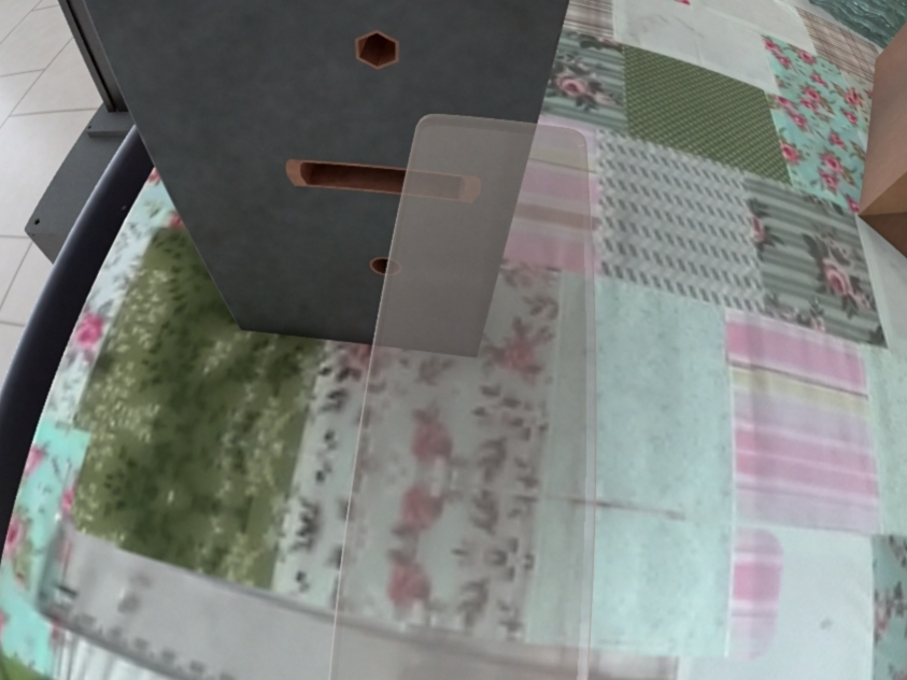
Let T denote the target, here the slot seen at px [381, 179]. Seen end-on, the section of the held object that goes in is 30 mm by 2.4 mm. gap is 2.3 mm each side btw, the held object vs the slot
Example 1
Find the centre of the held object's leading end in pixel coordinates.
[502, 122]
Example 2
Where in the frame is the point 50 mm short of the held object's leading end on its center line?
[483, 383]
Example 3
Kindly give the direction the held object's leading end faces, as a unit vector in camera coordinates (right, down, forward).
[0.08, -0.94, 0.34]
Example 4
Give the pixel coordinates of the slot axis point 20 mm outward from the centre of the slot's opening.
[361, 257]
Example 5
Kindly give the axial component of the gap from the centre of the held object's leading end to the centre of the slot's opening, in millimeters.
0.4 mm
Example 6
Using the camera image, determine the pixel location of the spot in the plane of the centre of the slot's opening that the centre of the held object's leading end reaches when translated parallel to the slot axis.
[502, 121]
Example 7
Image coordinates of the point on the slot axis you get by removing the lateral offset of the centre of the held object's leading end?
[380, 181]
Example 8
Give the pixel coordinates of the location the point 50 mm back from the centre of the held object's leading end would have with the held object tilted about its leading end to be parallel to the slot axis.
[477, 381]
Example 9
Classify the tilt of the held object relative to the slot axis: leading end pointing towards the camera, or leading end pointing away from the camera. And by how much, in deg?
towards, 1°
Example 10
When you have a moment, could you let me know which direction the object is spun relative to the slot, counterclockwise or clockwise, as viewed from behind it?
Counterclockwise
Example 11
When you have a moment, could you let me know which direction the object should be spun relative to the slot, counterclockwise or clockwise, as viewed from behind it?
Clockwise
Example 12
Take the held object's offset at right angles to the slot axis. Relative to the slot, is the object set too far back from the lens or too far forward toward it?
Too far forward toward the lens, 21.6 mm.
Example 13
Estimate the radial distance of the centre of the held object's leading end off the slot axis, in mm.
29.8 mm
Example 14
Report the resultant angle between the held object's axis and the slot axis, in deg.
1°
